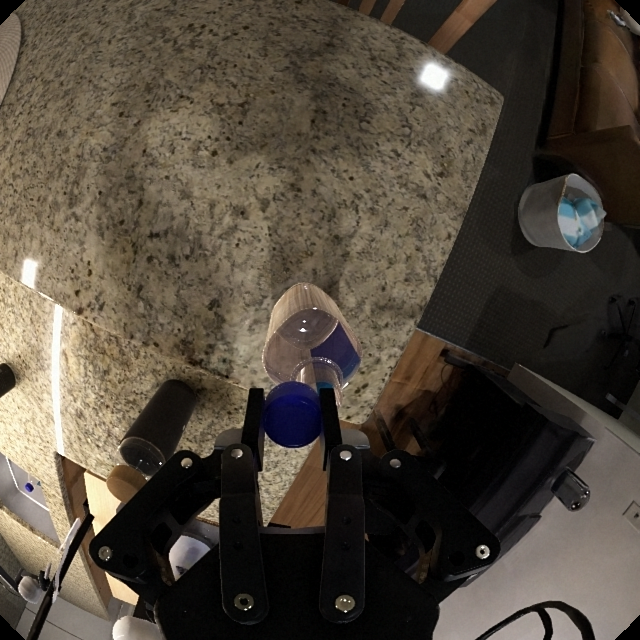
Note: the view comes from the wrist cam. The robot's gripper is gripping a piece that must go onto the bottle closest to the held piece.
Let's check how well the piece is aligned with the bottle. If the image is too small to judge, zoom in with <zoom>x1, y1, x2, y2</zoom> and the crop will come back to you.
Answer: <zoom>220, 300, 410, 490</zoom>
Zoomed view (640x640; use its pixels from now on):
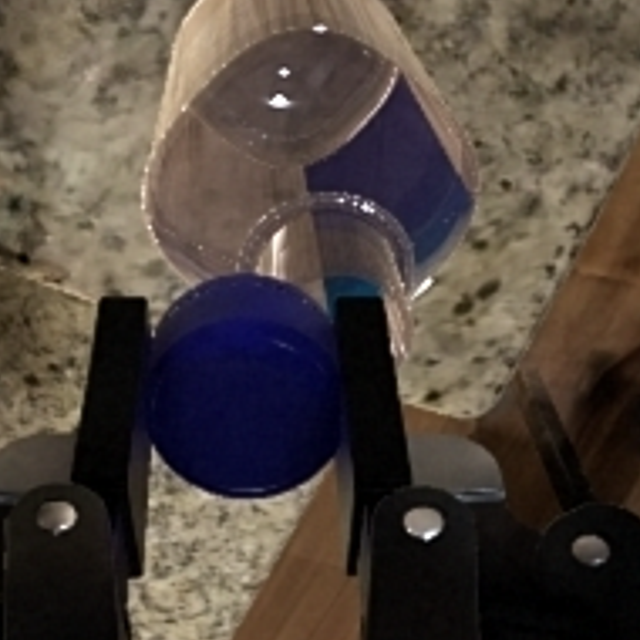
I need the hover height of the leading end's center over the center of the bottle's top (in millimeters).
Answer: 8
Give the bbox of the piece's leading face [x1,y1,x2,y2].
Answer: [150, 273, 342, 445]
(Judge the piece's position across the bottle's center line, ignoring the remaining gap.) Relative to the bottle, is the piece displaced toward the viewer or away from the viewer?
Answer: Toward the viewer
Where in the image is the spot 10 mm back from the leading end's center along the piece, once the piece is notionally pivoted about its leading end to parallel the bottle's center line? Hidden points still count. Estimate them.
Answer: (247, 399)
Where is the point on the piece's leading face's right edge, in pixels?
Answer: (342, 352)
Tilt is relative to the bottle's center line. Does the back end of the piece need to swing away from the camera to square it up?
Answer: Yes
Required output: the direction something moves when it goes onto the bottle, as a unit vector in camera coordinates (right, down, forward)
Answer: [-0.10, -0.28, 0.95]
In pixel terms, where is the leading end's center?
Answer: (246, 362)
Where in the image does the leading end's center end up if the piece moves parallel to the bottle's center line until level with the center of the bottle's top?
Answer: (245, 335)
